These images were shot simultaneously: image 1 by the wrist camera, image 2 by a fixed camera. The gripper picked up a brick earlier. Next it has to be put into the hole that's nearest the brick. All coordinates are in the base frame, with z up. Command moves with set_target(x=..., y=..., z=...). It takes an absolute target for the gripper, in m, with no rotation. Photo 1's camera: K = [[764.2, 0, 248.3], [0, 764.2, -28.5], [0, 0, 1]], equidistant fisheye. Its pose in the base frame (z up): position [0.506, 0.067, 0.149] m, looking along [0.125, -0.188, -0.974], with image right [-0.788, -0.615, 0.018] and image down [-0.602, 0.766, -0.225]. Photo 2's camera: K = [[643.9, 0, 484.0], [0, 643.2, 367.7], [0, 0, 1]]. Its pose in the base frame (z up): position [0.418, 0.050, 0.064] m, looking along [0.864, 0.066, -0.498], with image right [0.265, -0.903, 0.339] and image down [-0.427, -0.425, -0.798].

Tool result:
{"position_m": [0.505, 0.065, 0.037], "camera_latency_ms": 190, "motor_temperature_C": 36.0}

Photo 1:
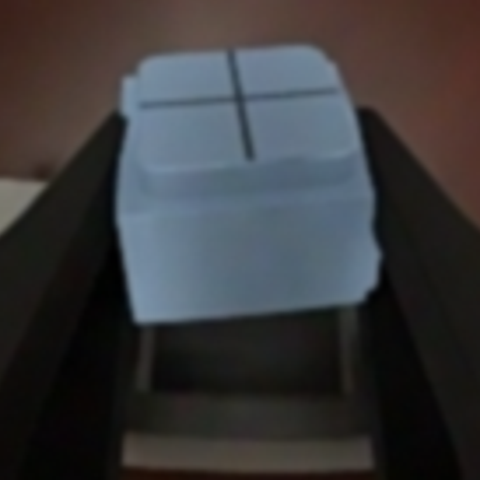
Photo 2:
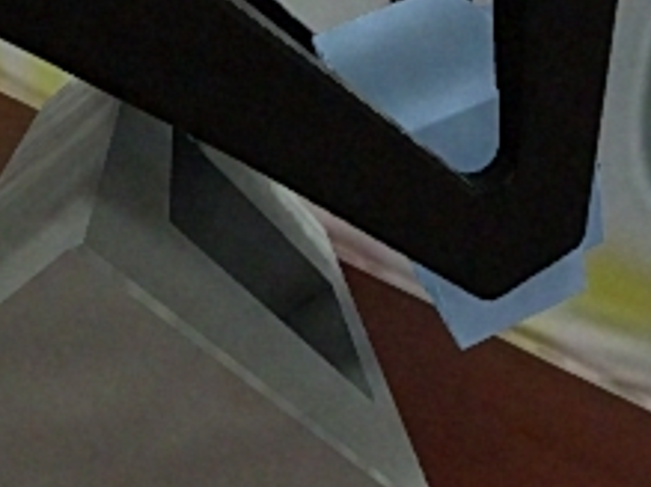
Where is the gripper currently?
[0.505, 0.065, 0.037]

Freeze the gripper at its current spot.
set_target(x=0.505, y=0.065, z=0.037)
